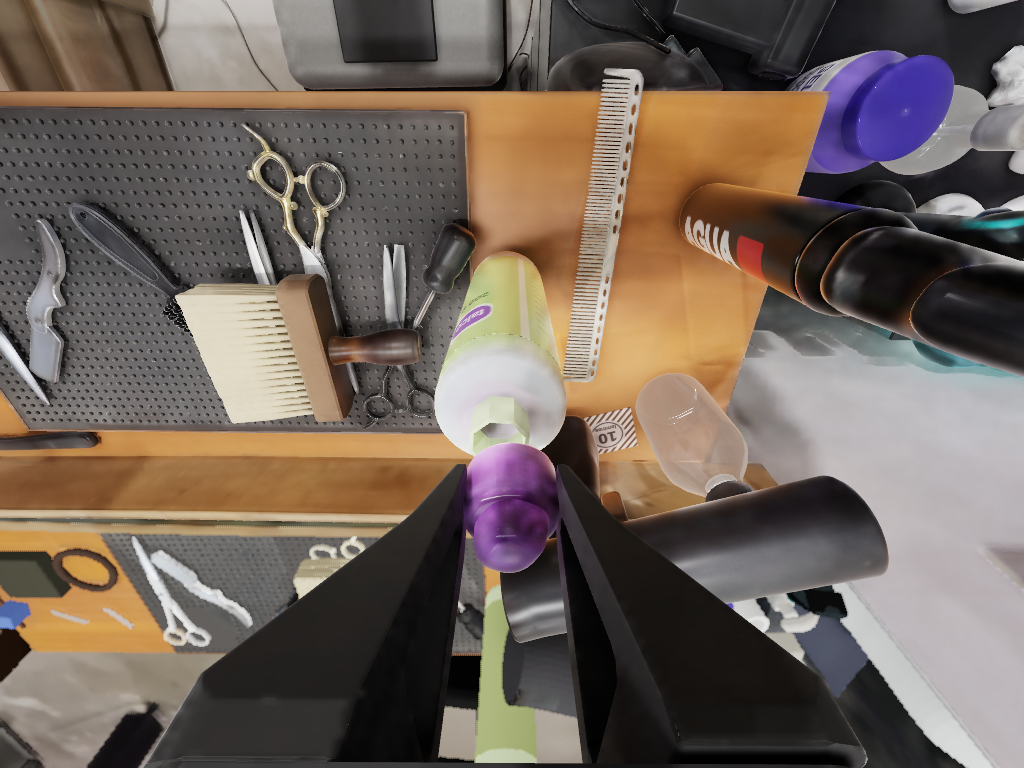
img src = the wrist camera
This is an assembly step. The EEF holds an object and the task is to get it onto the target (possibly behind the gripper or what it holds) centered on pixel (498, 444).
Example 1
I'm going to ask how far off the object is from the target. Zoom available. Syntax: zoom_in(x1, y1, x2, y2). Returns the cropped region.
zoom_in(410, 380, 670, 640)
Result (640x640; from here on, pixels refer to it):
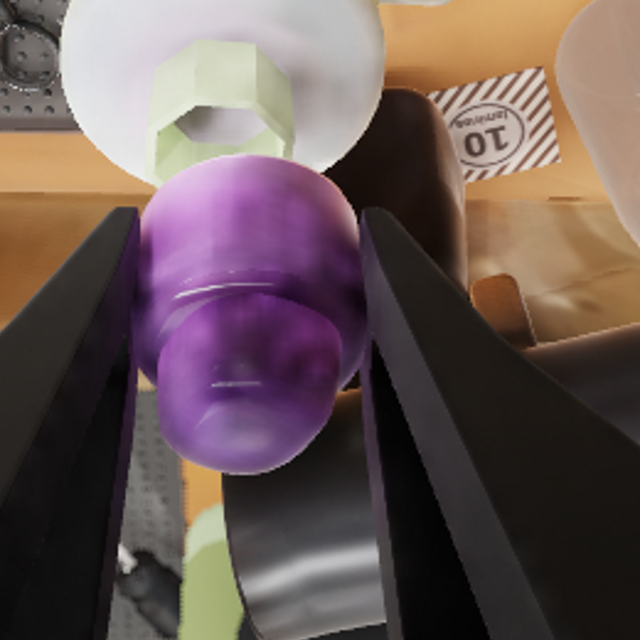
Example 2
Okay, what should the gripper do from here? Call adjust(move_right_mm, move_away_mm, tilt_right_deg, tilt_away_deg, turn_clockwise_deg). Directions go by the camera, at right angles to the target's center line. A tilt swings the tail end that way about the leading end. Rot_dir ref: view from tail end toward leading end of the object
adjust(-4.3, 1.9, -1, -3, 0)
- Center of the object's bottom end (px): (248,231)
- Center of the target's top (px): (218,158)
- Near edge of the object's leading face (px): (252,149)
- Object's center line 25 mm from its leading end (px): (250,407)
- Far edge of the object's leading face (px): (245,304)
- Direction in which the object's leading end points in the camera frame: [-0.01, -0.55, 0.83]
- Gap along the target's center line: 17 mm
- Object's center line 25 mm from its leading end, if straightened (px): (246,398)
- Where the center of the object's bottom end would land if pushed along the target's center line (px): (249,148)
